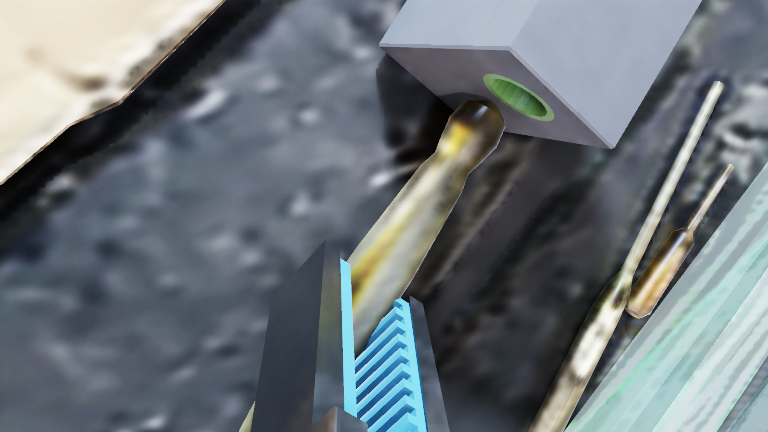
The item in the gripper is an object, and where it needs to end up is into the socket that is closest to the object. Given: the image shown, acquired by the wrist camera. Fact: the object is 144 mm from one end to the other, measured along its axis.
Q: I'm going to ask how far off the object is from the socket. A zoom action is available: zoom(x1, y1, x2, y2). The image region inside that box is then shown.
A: zoom(370, 20, 630, 280)
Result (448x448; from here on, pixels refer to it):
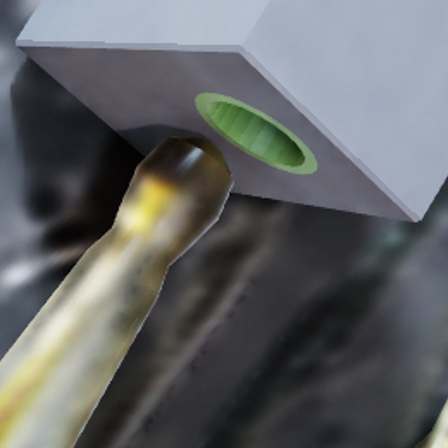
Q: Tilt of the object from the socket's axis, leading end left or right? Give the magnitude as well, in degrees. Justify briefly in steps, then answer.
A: Leading end at (208, 148)
30 mm back along its center line: (61, 361)
If it were straight, that would be at (72, 368)
The difference has a component of 13.6 px left
At about 8.87 px/mm, that's 13.6 / 8.87 = 1.5 mm
Its tail end leans asin(1.5 / 30) = 3° that way, so its leading end points right
Answer: right, 3 degrees
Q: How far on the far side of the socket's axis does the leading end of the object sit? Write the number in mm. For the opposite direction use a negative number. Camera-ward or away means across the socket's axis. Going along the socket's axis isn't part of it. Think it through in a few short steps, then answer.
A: Leading end at (208, 148), socket at (255, 134)
Gap along the axis ≈ 1.2 mm
Pushed straight in, it lands at (214, 139)
Its miss has a component of 26.1 px to the far side
Scale that way ≈ 2.73 px/mm
Offset = 26.1 / 2.73 = 9.6 mm
Answer: 9.6
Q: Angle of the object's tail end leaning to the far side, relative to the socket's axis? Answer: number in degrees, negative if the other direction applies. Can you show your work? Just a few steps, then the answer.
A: If it were straight, the object would be seen about 73° from end-on
It's seen about 74° from end-on
Its tail end leans 74 - 73 = 1° to the far side, so its leading end points to the near side
Answer: 1
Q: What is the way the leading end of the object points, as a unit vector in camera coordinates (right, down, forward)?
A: [0.57, -0.82, 0.10]
